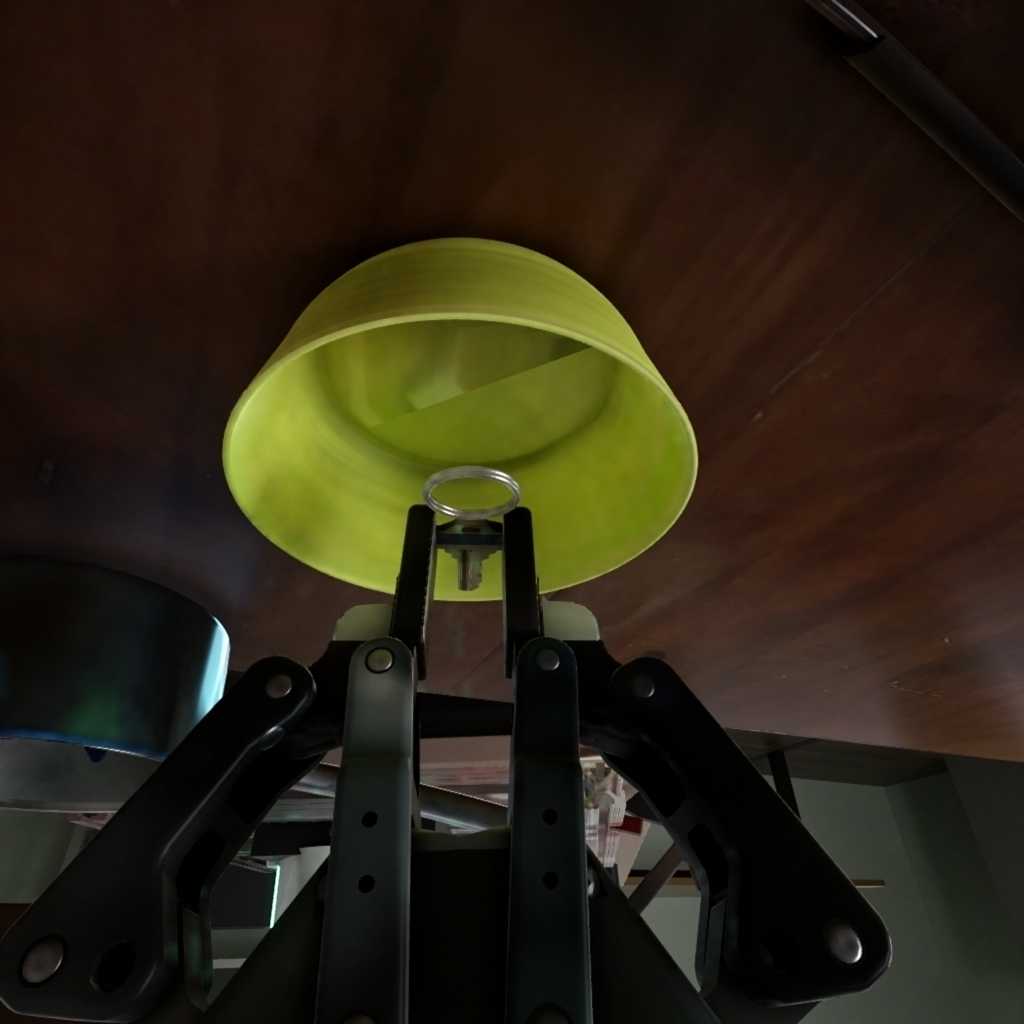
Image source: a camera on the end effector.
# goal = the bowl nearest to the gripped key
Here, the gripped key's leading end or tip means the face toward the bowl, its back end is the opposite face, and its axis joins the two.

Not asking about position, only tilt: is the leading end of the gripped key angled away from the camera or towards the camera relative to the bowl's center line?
Towards

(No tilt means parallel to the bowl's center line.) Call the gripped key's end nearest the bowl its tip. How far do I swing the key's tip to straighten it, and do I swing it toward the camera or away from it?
7.9°, away from the camera

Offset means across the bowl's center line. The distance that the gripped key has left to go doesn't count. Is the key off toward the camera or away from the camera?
toward the camera

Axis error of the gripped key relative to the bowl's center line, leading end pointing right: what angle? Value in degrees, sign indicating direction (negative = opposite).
0.4
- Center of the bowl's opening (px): (465, 499)
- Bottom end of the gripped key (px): (472, 511)
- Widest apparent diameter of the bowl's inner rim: 460 px
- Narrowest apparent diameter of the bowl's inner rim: 277 px
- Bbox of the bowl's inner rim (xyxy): [230, 320, 690, 598]
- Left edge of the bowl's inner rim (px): (238, 496)
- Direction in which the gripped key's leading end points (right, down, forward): [-0.01, -0.89, 0.45]
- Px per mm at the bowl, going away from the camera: 2.2
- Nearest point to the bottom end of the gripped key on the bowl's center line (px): (465, 525)
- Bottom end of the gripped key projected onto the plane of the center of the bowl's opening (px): (473, 484)
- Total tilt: 7.9°
